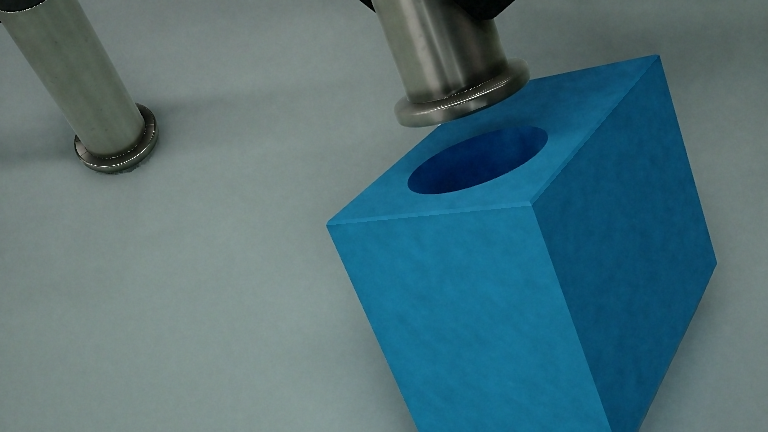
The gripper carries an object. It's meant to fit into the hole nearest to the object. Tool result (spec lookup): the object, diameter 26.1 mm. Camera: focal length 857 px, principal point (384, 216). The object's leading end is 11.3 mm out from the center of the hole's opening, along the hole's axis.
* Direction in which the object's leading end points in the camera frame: [0.35, 0.88, 0.32]
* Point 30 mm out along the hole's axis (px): (420, 8)
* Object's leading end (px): (463, 99)
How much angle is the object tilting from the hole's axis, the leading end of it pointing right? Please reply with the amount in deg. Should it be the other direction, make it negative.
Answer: -1
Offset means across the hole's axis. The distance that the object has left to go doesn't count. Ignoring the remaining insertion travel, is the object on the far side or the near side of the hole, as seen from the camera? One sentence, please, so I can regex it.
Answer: It is on the far side.
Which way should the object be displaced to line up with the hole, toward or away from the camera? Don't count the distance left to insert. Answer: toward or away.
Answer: toward
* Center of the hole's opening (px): (476, 158)
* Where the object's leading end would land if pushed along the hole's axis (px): (483, 154)
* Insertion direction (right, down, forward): [0.37, 0.87, 0.33]
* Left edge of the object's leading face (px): (398, 123)
